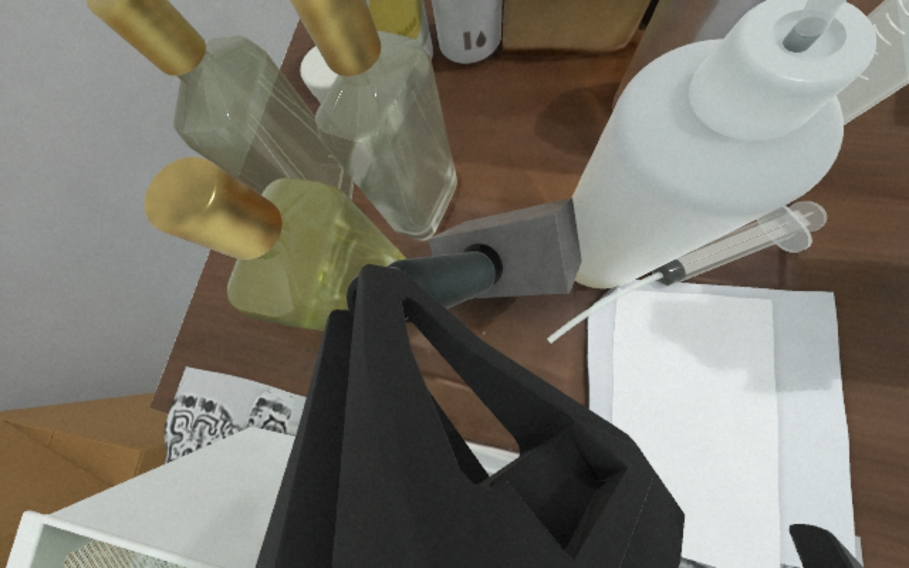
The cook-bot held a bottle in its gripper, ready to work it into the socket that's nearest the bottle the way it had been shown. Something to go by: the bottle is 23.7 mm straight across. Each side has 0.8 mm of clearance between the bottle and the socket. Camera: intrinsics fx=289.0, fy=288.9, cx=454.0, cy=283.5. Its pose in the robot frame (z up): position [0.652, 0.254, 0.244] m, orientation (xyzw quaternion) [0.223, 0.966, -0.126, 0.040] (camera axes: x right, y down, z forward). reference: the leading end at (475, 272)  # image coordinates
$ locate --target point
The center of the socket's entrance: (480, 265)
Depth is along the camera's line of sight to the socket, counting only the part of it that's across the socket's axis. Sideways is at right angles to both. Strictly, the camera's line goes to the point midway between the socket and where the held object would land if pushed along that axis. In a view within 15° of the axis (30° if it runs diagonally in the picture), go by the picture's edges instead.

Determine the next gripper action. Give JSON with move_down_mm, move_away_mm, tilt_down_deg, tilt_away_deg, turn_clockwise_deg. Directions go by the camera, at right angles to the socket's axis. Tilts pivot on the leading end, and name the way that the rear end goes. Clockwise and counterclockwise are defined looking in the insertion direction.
{"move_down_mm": -1.1, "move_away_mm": -3.7, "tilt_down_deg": 11, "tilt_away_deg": 9, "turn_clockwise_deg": 0}
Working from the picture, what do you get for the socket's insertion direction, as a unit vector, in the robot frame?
[-0.58, -0.34, -0.74]
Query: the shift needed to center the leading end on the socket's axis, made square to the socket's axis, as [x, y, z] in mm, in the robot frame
[-2.6, -1.2, 2.6]
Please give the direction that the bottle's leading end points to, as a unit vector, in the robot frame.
[-0.48, -0.15, -0.86]
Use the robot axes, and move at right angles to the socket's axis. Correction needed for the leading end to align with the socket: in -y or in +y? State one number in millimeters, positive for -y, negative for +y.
1.2
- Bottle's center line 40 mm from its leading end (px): (436, 283)
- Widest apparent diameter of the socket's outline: 46 px
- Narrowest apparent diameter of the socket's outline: 40 px
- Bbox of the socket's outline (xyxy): [460, 243, 502, 286]
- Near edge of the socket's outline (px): (496, 252)
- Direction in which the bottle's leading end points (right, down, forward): [0.49, -0.14, 0.86]
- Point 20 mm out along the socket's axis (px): (464, 279)
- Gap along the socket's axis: 2.6 mm
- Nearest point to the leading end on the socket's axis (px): (479, 267)
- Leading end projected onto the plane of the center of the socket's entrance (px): (477, 271)
